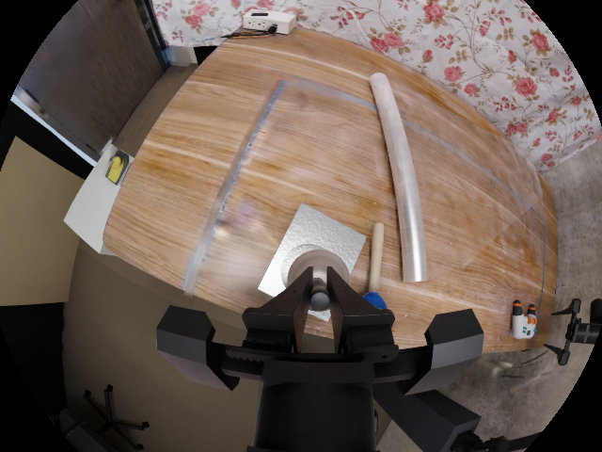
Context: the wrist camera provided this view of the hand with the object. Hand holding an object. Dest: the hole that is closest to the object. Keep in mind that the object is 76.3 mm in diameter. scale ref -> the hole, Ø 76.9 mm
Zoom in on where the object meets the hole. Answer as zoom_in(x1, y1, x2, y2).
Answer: zoom_in(250, 220, 410, 380)
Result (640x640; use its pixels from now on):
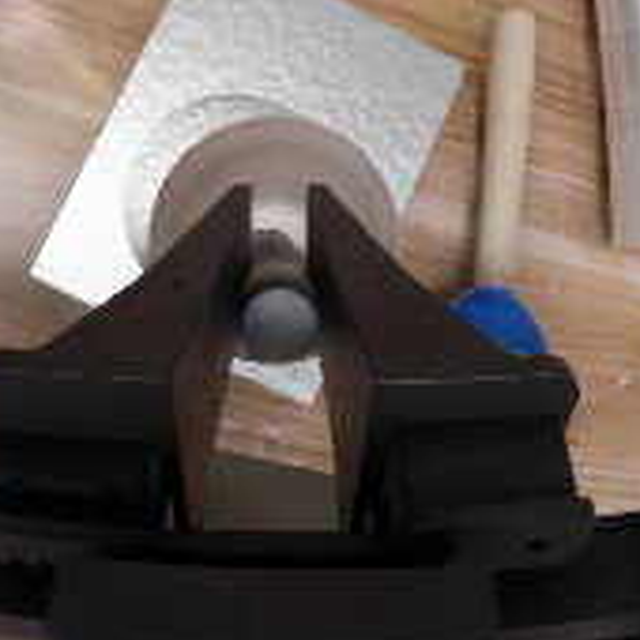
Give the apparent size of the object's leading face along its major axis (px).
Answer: 252 px
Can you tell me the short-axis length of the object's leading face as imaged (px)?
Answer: 246 px
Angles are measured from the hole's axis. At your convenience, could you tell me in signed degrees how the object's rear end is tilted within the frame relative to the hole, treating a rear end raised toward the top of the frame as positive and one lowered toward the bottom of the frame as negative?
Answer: -3°
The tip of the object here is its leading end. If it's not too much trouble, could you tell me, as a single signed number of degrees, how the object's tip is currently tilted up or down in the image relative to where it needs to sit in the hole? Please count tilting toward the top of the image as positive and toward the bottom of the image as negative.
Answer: +3°
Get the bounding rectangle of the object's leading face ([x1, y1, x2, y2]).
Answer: [148, 115, 399, 362]
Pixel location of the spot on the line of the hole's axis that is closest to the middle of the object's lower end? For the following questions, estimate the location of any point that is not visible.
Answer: [254, 208]
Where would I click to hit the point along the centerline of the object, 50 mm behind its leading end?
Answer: [275, 261]
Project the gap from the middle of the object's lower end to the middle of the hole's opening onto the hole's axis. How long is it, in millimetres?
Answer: Can't tell exactly from nearly end-on: roughly 27 to 58 mm. A side view would settle it.
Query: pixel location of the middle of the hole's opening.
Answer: [236, 206]
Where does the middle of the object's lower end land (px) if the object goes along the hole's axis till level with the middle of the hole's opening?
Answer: [254, 235]
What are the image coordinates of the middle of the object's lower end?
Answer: [274, 241]
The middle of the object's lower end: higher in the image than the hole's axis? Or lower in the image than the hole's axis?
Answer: Lower
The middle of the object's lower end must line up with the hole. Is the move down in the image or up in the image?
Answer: Up
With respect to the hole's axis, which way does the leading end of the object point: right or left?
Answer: Right
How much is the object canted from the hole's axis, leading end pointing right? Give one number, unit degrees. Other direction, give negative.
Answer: 12
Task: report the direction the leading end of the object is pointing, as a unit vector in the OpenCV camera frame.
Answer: [0.08, 0.15, 0.99]
